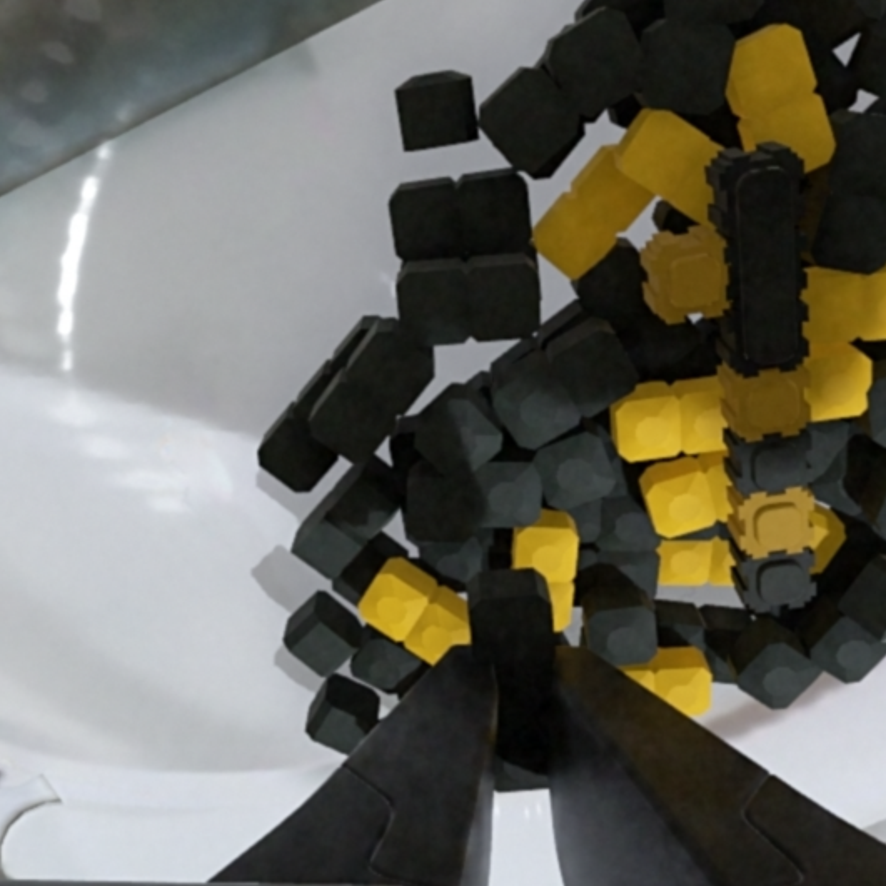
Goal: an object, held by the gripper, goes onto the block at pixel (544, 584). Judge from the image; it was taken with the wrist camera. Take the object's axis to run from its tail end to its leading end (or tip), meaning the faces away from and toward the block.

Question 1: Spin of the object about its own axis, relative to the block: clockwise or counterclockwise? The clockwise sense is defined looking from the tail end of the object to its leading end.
counterclockwise
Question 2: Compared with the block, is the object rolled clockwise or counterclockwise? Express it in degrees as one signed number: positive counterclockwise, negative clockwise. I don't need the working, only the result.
8
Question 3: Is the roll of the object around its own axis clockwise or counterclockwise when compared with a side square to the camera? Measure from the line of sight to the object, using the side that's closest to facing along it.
clockwise
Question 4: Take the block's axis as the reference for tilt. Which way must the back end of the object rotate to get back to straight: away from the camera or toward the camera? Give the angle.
Away from the camera, 3°
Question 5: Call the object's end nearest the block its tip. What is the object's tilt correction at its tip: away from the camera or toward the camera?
The tip needs 3° toward the camera.
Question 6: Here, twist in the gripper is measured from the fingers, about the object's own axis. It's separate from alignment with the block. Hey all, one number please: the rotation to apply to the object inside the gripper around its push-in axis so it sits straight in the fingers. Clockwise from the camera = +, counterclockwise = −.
7°
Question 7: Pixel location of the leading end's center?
(513, 665)
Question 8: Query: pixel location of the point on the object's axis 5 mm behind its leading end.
(516, 690)
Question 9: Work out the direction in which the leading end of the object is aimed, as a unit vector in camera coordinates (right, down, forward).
[0.02, -0.35, 0.94]
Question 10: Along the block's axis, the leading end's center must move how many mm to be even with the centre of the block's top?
16.9 mm
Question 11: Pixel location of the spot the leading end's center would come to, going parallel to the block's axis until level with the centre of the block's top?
(504, 589)
